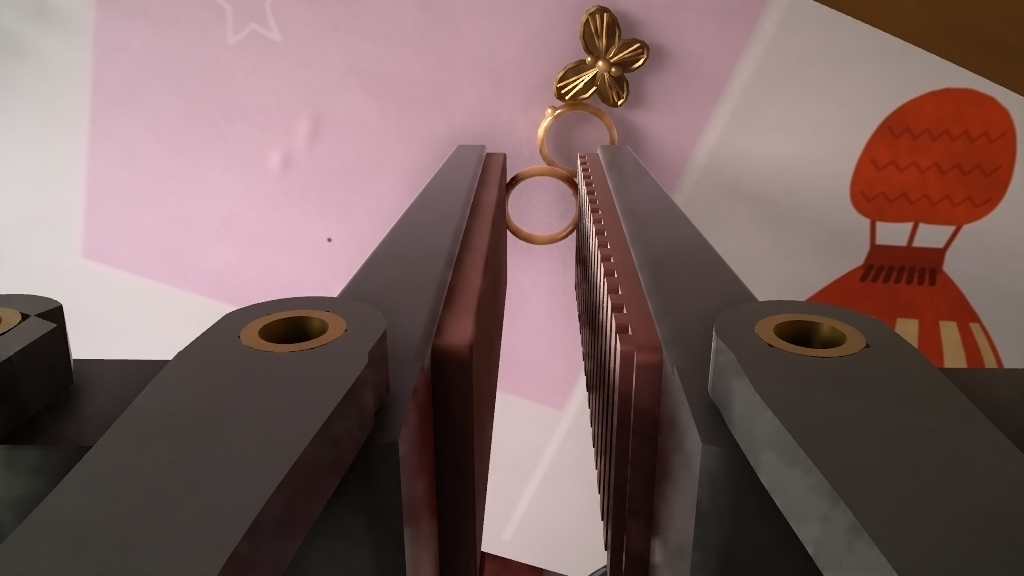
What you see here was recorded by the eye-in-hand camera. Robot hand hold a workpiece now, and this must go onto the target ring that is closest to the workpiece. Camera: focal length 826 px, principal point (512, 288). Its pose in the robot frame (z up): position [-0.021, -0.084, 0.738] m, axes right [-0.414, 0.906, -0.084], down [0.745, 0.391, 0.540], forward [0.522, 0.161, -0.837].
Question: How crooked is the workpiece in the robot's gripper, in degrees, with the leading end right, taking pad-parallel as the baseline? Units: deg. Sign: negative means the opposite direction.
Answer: 0
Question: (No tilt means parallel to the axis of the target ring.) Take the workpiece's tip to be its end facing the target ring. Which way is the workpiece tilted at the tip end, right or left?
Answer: Left
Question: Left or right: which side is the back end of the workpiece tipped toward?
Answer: Right
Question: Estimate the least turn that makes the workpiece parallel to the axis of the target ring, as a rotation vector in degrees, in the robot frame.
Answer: [3, 3, 0]
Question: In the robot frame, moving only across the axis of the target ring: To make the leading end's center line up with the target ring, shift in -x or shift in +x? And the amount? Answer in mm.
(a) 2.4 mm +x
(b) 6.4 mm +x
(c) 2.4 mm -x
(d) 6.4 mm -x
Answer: d
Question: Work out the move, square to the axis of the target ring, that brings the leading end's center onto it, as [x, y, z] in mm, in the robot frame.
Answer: [-6.4, 1.7, 0.0]
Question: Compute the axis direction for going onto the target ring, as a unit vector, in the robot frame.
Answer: [0.00, 0.00, -1.00]
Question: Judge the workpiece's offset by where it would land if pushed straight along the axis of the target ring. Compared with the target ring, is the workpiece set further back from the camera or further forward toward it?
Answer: Further back
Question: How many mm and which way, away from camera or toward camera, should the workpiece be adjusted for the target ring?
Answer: 5.3 mm toward the camera.
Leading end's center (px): (544, 201)
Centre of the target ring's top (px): (574, 142)
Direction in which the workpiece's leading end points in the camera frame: [0.02, -0.52, 0.85]
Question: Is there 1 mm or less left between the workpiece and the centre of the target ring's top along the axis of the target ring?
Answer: No
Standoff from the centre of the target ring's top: 11.0 mm
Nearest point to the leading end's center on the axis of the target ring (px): (573, 171)
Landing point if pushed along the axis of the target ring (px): (547, 171)
